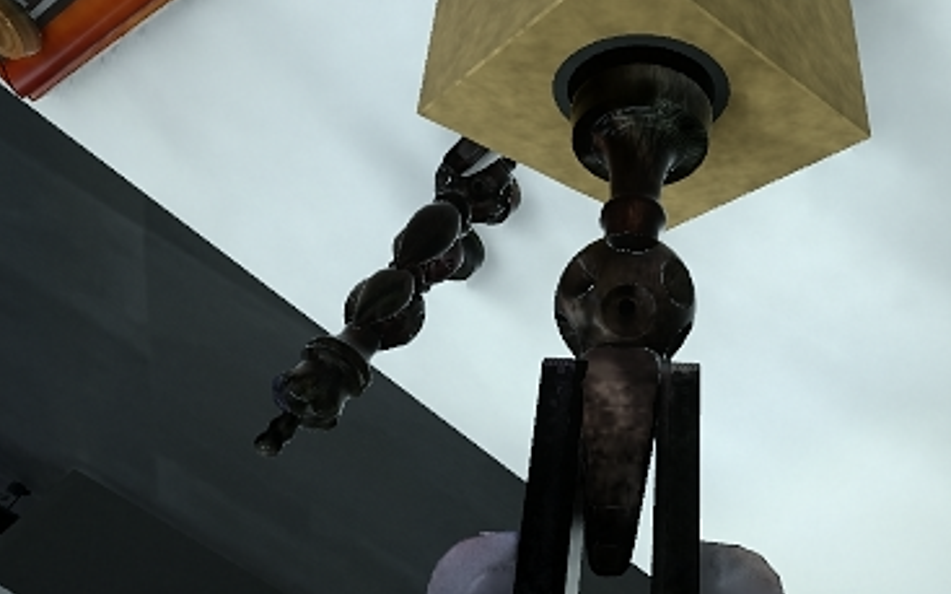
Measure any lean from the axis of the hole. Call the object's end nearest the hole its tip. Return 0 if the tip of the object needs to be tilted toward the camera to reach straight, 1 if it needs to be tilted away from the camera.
0
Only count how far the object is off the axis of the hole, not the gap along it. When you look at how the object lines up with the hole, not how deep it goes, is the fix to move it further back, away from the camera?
No
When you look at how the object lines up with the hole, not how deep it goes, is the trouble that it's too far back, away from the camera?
Yes
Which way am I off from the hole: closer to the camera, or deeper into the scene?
Deeper into the scene.
